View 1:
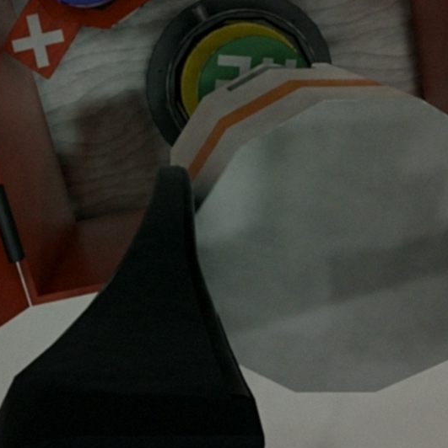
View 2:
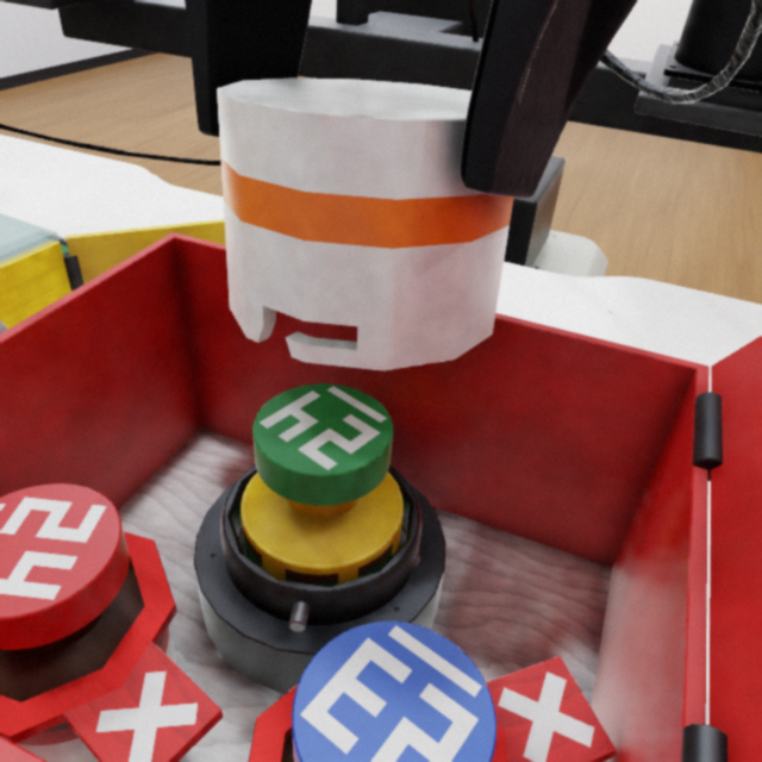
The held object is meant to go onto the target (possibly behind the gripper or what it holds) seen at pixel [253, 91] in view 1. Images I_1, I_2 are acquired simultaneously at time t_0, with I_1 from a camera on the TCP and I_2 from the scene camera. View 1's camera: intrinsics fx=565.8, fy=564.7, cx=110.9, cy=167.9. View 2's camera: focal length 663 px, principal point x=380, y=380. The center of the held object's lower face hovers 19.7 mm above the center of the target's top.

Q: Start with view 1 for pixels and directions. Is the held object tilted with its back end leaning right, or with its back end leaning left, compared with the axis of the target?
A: Right

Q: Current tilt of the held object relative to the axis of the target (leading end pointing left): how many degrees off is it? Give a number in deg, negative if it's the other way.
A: 4

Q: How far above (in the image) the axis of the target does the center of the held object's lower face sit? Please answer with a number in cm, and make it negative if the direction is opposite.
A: -2.2

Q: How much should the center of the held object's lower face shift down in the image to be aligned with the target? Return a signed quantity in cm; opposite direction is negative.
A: -2.2

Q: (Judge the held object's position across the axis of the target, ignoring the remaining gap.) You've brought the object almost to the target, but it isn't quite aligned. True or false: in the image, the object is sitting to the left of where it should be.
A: False

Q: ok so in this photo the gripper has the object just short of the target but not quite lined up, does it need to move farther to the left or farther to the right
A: farther to the left

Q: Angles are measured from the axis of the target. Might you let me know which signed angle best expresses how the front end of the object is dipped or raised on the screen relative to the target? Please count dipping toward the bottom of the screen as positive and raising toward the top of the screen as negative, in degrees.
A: -6°

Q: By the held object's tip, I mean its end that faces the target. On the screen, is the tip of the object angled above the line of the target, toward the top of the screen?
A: Yes
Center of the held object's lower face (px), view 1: x=284, y=177
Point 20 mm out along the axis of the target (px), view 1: x=264, y=97
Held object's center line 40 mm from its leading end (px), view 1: x=337, y=240
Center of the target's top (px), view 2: x=323, y=424
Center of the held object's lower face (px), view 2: x=363, y=308
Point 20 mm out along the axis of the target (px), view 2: x=324, y=355
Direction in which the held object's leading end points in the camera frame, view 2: [-0.06, 0.87, 0.49]
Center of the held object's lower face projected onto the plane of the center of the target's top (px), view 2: x=360, y=373
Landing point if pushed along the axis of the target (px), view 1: x=271, y=163
